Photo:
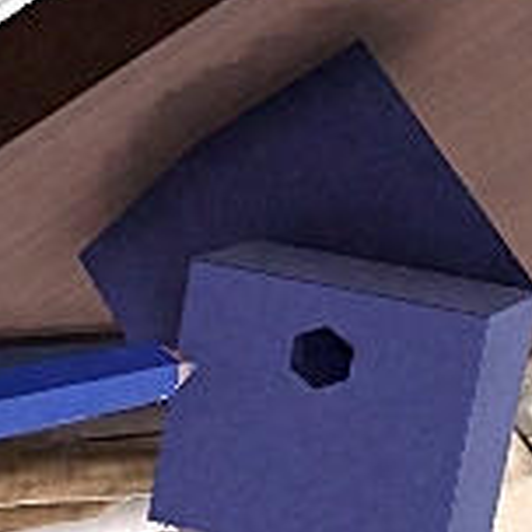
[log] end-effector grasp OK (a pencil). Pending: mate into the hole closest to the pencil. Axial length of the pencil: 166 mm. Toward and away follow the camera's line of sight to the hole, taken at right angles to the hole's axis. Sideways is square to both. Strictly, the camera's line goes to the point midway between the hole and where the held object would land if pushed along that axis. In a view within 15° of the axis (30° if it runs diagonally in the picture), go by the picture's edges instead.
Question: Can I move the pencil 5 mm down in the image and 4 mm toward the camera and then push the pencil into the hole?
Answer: No. Swing the pencil's rear end 3.3° down in the image, pivoting on its leading end. Then make that move, and guide it straight in.
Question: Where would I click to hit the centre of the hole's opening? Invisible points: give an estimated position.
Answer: (321, 357)
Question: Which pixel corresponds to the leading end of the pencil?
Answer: (191, 363)
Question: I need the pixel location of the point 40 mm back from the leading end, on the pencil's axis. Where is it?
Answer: (42, 395)
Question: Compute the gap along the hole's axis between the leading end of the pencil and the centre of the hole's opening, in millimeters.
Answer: 31 mm
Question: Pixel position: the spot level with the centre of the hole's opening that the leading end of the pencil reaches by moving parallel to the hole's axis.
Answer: (278, 331)
